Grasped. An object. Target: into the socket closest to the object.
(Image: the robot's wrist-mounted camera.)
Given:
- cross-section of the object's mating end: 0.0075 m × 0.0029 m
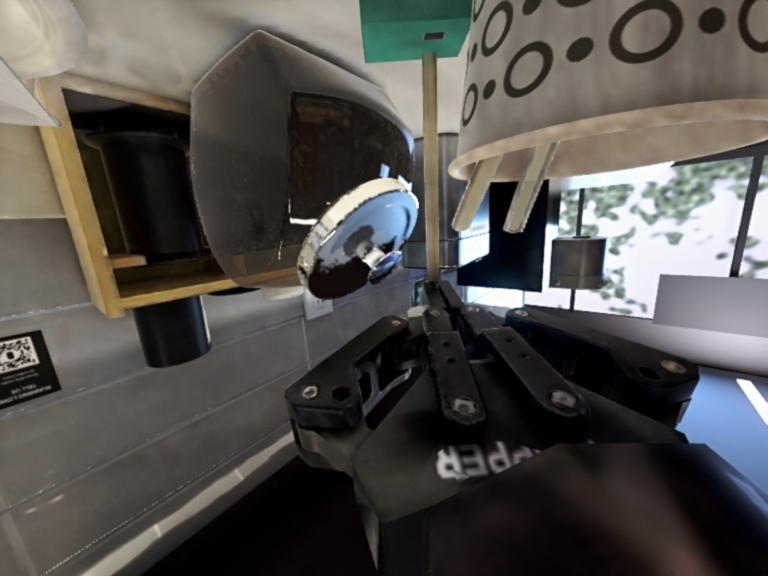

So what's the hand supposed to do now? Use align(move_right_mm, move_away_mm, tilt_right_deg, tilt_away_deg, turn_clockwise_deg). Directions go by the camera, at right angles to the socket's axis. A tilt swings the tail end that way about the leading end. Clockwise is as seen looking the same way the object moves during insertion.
align(2.6, -3.1, 0, 0, -2)
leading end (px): (429, 53)
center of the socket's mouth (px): (434, 36)
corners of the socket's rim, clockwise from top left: (425, 33), (445, 31), (443, 38), (423, 40)
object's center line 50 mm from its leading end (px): (431, 159)
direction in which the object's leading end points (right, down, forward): [-0.06, -0.97, -0.22]
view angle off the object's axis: 64°
